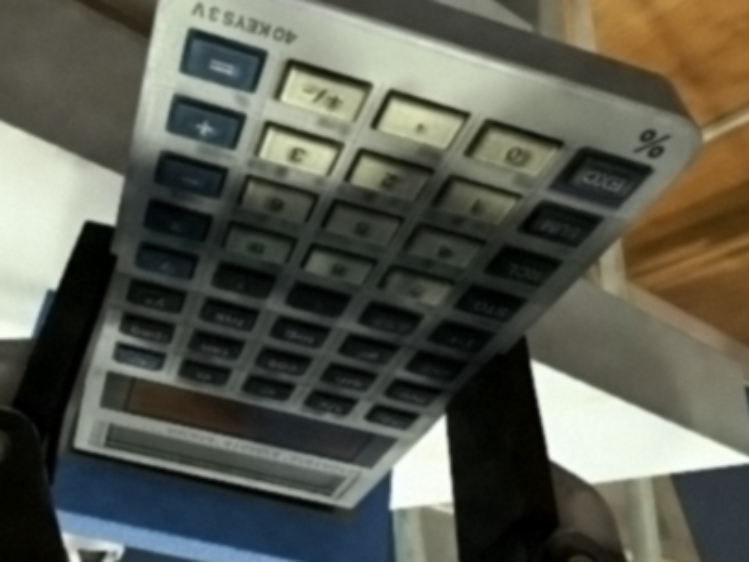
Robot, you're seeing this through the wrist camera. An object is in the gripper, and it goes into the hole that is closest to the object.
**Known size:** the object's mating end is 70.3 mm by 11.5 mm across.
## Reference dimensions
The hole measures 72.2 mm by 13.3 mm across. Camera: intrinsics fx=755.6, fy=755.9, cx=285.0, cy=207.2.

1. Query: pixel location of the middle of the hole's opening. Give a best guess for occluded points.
[211, 458]

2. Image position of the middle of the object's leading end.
[219, 458]

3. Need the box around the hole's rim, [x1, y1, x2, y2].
[69, 399, 337, 513]

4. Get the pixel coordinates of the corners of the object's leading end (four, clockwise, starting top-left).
[86, 406], [353, 467], [352, 509], [73, 448]

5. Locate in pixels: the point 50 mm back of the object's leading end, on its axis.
[273, 360]

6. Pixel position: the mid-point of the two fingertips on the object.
[301, 278]

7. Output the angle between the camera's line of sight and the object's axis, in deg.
25.3 degrees

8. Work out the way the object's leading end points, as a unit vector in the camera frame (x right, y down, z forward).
[-0.28, 0.63, 0.72]

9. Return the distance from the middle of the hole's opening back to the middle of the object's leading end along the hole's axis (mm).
12.2 mm

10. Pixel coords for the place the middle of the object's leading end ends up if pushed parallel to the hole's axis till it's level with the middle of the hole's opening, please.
[206, 466]

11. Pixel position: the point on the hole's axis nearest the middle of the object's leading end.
[225, 449]

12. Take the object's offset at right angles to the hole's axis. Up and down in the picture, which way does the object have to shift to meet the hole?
Up

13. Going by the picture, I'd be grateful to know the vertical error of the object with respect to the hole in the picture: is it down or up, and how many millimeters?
Down, 2.3 mm

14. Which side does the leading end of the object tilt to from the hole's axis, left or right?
Right

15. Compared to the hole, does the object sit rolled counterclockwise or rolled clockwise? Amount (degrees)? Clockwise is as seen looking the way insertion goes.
Clockwise, 0.9 degrees

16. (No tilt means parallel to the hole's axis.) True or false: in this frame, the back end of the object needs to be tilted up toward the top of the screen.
False

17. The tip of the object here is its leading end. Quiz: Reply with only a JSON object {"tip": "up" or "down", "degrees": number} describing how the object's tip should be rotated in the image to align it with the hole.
{"tip": "up", "degrees": 11.7}
